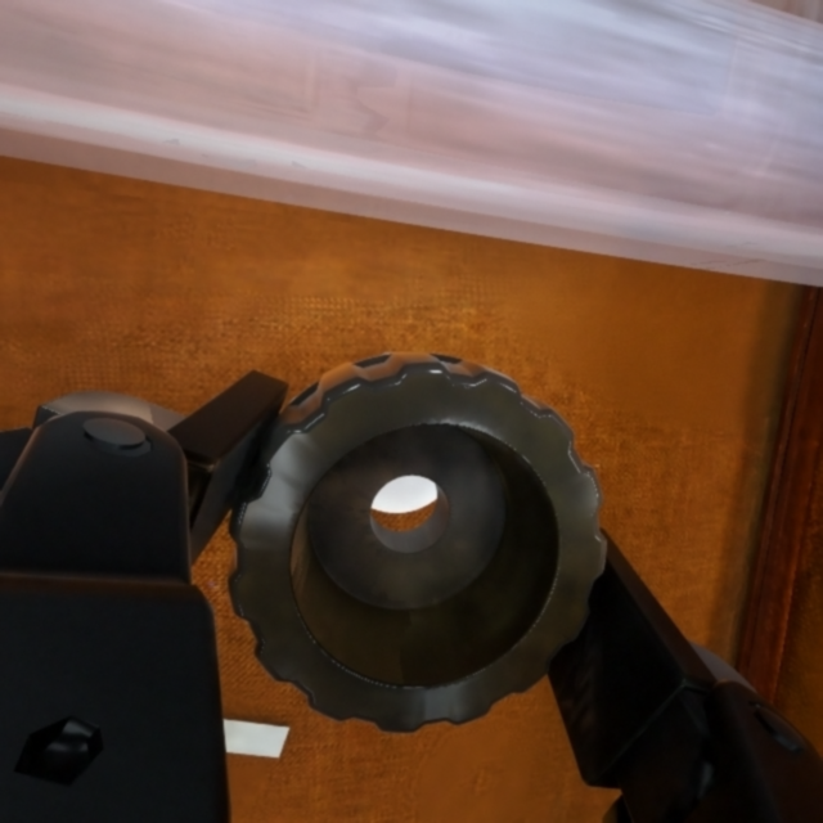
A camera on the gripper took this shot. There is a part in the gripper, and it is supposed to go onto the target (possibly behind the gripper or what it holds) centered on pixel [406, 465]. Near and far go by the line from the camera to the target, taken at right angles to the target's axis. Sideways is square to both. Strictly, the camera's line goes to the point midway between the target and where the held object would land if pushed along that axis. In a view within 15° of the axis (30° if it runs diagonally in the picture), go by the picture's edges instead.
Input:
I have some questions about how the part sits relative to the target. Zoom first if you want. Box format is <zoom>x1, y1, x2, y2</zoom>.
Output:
<zoom>140, 190, 580, 630</zoom>
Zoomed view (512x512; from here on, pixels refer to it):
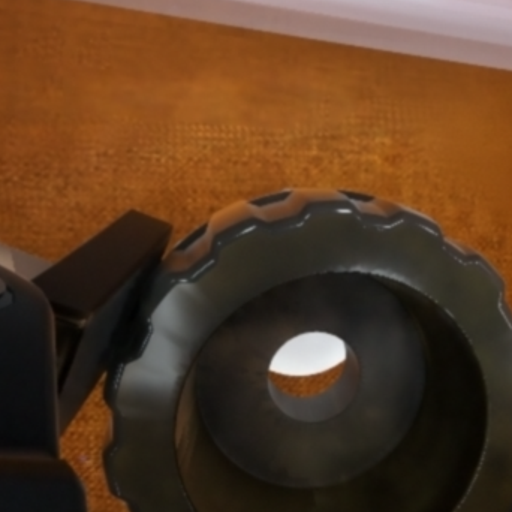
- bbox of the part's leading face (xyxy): [133, 188, 459, 511]
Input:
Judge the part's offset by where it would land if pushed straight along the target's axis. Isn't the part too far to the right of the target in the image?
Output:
No
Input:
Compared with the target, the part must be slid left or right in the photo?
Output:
Right
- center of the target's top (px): (310, 320)
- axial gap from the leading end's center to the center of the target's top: 18.6 mm
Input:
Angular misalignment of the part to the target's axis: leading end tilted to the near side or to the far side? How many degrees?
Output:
far side, 1°
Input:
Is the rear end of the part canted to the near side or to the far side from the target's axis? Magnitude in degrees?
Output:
near side, 1°
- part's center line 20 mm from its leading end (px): (322, 396)
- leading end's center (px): (304, 355)
